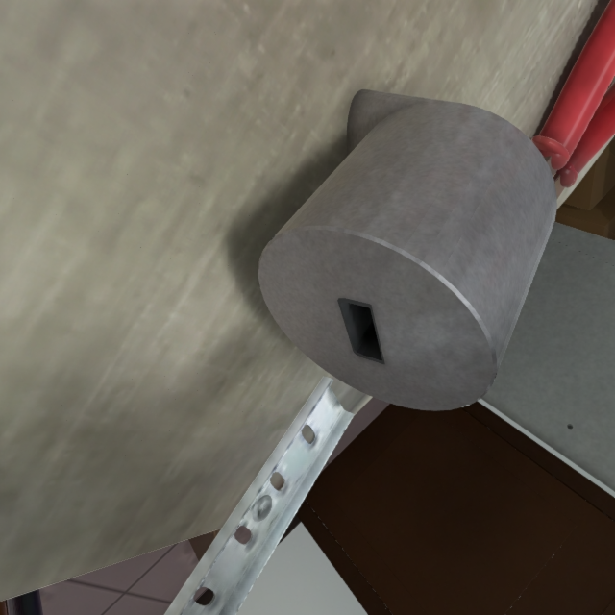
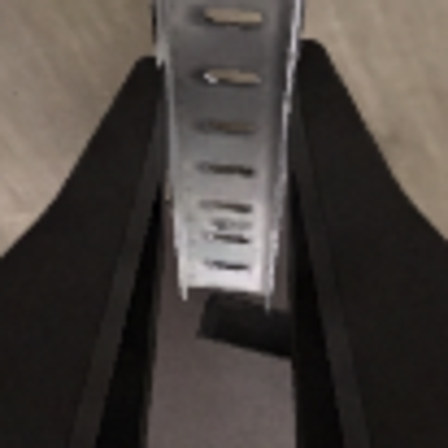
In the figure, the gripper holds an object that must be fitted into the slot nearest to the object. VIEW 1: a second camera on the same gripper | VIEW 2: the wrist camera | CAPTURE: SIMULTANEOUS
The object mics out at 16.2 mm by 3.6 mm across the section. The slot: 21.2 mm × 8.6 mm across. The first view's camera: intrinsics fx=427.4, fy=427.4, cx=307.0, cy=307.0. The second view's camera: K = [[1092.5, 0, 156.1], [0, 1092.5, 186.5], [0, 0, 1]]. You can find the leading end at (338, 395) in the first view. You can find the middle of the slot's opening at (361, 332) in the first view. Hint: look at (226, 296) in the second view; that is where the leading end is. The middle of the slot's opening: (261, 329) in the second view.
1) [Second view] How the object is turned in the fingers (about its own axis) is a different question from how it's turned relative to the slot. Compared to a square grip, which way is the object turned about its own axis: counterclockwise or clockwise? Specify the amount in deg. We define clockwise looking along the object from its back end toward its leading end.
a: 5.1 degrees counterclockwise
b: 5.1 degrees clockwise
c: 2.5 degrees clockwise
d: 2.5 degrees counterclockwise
b

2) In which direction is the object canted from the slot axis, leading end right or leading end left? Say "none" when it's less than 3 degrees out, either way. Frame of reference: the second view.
none

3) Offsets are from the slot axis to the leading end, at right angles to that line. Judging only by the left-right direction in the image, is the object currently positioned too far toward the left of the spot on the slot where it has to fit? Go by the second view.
Yes

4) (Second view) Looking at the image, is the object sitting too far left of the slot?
Yes

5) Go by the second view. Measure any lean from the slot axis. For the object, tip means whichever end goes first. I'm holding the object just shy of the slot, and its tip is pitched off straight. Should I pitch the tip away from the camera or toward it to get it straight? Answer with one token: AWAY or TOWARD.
AWAY

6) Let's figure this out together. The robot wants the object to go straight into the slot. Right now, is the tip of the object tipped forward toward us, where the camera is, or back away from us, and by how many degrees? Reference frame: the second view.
Forward toward us, 2.1 degrees.

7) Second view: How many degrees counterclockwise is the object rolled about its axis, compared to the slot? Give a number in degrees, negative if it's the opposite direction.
8.0
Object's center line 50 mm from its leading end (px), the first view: (214, 594)
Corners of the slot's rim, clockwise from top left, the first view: (339, 300), (370, 308), (382, 361), (355, 352)
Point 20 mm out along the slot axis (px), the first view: (324, 392)
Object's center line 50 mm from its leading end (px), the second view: (227, 182)
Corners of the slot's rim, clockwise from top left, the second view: (215, 295), (319, 322), (309, 363), (204, 336)
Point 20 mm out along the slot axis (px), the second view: (267, 300)
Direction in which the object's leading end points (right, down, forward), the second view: [0.06, 0.42, 0.91]
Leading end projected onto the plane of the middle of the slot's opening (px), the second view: (225, 319)
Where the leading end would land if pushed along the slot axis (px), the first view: (366, 349)
